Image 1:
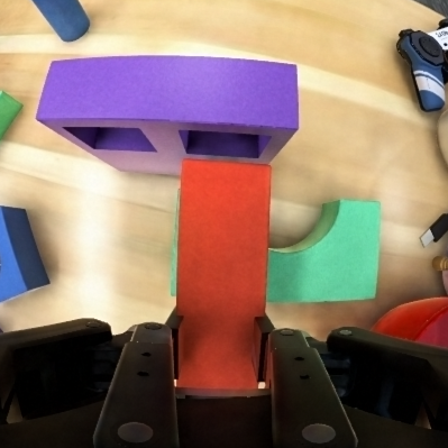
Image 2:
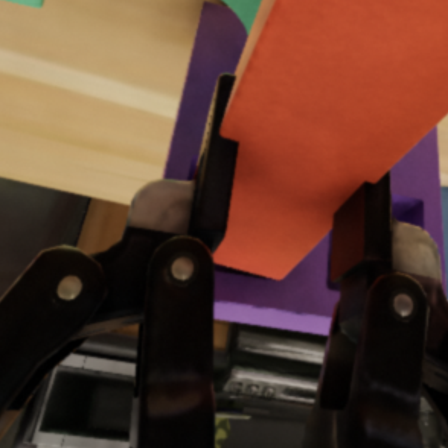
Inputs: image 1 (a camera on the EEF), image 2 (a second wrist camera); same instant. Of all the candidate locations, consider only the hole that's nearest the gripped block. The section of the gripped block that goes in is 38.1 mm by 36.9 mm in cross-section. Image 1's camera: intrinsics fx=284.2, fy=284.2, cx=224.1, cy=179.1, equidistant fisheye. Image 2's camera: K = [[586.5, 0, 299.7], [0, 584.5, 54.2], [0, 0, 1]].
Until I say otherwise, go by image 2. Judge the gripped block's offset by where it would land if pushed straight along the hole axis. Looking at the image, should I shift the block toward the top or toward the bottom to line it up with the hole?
Shift it toward the top of the image.

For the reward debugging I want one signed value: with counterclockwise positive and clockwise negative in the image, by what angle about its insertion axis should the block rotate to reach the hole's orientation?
6°

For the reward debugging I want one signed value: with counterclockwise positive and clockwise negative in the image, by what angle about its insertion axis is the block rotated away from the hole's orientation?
-6°

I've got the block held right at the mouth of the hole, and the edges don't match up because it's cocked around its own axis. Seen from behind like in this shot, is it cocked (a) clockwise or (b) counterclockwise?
a

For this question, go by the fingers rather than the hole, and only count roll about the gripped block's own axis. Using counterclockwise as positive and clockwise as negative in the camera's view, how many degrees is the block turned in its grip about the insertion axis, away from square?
-6°
